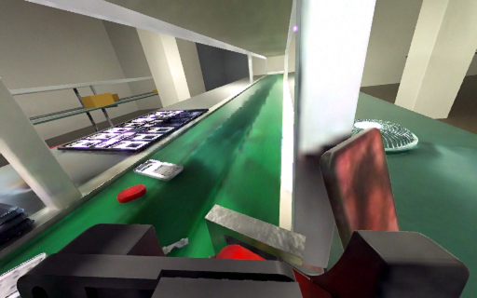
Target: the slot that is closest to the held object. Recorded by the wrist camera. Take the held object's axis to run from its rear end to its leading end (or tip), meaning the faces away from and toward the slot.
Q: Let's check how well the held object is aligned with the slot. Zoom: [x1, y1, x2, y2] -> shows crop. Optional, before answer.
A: [230, 158, 370, 298]
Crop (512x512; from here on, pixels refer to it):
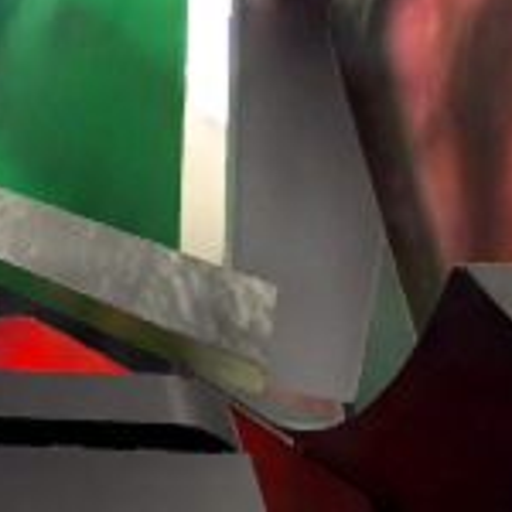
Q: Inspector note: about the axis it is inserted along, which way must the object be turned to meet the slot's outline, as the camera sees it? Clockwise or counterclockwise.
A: counterclockwise
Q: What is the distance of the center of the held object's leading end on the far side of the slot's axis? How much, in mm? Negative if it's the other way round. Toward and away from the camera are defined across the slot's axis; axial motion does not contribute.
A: -12.4
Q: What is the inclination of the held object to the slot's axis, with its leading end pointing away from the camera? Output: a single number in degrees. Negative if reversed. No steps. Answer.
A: 0
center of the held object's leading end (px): (89, 358)
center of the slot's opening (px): (72, 335)
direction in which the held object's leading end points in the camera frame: [0.47, -0.44, 0.77]
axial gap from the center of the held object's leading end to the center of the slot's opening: 8.6 mm
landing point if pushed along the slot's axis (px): (102, 325)
